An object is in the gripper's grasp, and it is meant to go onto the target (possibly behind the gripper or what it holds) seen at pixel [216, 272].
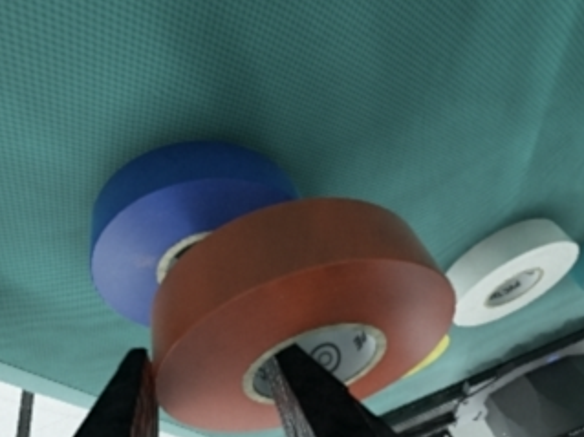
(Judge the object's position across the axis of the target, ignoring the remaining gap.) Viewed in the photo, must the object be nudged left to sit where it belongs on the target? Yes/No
Yes
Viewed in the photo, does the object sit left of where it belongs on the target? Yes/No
No
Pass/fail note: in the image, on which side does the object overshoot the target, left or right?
Right
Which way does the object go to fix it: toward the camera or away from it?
Away from the camera, 8.5 mm.
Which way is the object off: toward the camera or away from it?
Toward the camera, 8.5 mm.
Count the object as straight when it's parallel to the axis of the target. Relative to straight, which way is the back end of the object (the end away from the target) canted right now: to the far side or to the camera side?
Camera side
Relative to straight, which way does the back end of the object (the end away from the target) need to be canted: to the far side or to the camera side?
Far side
